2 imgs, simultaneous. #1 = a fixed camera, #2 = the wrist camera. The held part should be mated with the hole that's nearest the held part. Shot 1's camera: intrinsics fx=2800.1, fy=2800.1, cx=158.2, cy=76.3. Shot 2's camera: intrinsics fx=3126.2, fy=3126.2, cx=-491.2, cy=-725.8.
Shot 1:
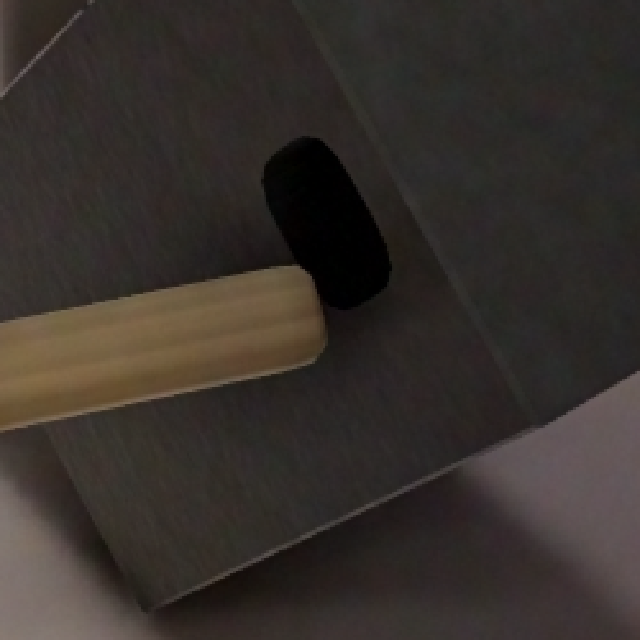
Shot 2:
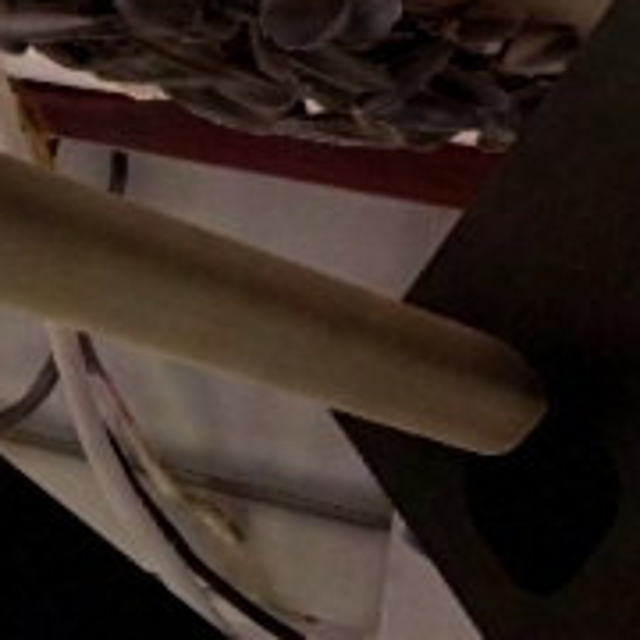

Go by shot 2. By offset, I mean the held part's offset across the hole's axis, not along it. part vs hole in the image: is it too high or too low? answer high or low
high
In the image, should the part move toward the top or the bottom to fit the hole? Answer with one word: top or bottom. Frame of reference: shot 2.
bottom
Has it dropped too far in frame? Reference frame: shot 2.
No
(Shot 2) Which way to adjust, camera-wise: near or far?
Near.
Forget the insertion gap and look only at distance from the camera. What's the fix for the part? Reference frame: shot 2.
Move it toward the camera.
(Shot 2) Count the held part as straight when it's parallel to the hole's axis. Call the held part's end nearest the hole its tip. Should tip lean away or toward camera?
toward
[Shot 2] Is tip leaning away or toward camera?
away
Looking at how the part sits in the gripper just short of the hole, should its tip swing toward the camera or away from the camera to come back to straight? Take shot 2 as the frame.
Its tip should swing 21° toward the camera.
